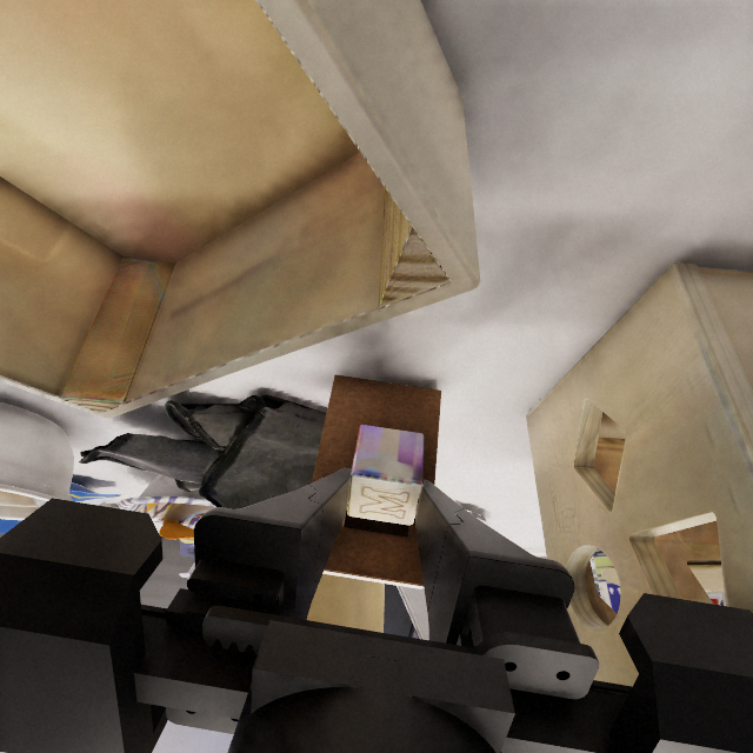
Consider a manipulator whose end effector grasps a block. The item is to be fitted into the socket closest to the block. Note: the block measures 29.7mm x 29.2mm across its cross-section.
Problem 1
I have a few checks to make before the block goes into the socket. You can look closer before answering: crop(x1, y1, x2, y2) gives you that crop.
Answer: crop(300, 430, 450, 580)
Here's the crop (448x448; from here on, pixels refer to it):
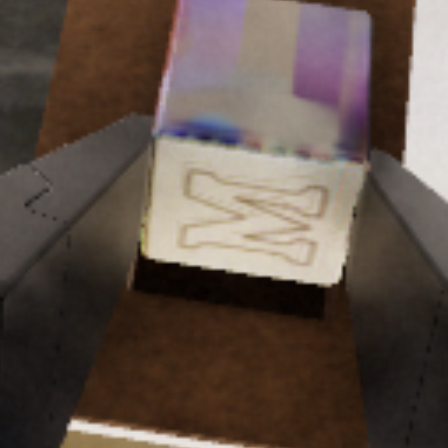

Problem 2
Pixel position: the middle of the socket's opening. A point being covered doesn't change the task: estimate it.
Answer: (243, 202)

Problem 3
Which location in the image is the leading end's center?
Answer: (247, 192)

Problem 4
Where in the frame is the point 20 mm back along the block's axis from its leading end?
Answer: (262, 112)

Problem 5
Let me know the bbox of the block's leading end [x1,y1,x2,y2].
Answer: [139, 106, 343, 289]

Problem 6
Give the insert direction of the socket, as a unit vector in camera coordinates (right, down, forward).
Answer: [-0.05, 0.48, 0.87]

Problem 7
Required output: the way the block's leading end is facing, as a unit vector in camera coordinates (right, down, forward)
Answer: [-0.10, 0.77, 0.63]

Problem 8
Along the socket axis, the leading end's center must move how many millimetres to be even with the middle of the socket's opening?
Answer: Hard to tell when looking along the axis: roughly 1 to 24 mm. A look from the side would settle it.

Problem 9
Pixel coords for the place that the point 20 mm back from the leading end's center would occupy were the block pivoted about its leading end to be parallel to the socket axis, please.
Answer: (255, 160)

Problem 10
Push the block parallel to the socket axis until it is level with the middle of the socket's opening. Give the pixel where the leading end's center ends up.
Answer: (244, 203)

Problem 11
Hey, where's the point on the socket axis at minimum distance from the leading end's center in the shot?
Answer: (246, 192)

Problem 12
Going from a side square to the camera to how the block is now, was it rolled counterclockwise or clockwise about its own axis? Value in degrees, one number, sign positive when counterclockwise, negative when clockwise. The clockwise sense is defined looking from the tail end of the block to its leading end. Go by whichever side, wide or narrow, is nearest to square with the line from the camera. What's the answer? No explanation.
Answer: 4

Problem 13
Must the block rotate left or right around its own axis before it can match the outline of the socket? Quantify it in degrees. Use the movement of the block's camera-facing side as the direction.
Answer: 0°

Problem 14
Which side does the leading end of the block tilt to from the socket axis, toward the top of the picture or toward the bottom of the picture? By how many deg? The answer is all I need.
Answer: 22° down

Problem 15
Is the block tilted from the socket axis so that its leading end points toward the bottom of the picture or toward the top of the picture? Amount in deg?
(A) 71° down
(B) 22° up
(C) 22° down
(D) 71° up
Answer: C
